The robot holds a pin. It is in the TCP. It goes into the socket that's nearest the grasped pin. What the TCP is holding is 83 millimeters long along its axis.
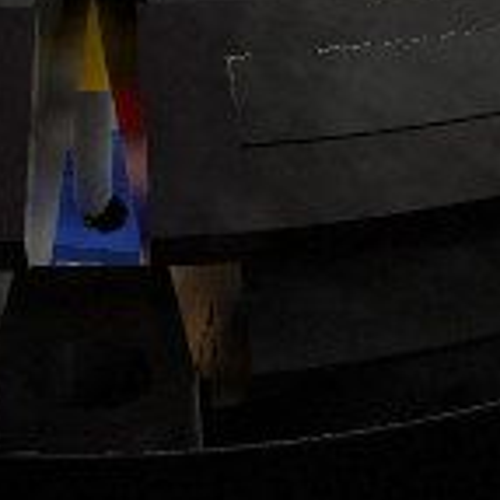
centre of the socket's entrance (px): [105, 213]
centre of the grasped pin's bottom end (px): [92, 208]
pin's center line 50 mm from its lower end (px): [89, 60]
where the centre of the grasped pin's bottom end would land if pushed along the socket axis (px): [92, 210]

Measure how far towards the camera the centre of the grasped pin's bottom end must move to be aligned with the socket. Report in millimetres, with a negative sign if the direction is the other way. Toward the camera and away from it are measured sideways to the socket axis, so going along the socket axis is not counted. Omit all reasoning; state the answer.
1

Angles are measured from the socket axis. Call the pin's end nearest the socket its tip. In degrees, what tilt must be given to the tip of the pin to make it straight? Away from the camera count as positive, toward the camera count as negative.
+2°

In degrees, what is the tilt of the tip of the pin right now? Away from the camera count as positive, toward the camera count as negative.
-2°

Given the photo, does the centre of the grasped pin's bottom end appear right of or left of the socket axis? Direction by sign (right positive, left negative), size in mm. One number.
-2

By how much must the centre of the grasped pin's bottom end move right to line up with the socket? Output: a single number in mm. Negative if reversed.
2
